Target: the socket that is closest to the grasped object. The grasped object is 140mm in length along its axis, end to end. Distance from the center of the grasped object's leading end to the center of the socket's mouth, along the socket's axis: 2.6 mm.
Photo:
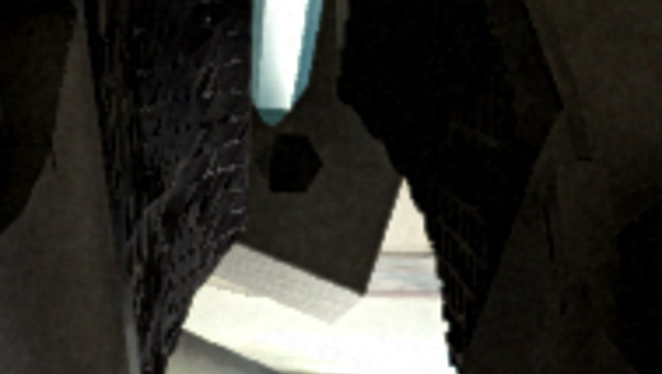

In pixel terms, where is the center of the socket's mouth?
(289, 162)

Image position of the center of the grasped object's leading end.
(270, 123)

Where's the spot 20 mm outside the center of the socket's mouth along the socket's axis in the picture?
(296, 124)

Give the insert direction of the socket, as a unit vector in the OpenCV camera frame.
[-0.05, 0.44, 0.90]

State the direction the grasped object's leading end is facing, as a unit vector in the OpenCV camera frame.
[-0.06, 0.53, 0.84]

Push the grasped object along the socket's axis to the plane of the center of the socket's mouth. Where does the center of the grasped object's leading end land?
(270, 128)

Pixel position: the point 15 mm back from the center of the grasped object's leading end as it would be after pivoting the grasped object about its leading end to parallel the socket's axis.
(273, 91)

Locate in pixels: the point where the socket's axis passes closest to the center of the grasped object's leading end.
(290, 158)

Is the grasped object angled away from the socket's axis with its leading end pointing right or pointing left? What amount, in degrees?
1 degree left

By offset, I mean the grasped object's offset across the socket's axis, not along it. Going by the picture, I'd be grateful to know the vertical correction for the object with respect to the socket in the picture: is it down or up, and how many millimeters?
Down, 5 mm

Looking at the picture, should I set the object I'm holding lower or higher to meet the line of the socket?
lower

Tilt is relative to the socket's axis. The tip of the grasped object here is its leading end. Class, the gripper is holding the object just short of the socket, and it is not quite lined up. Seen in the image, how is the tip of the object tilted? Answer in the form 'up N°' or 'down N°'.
down 6°

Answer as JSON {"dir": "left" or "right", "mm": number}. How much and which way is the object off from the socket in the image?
{"dir": "left", "mm": 3}

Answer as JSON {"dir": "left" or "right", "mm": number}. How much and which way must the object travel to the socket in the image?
{"dir": "right", "mm": 3}

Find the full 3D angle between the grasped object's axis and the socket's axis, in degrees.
6
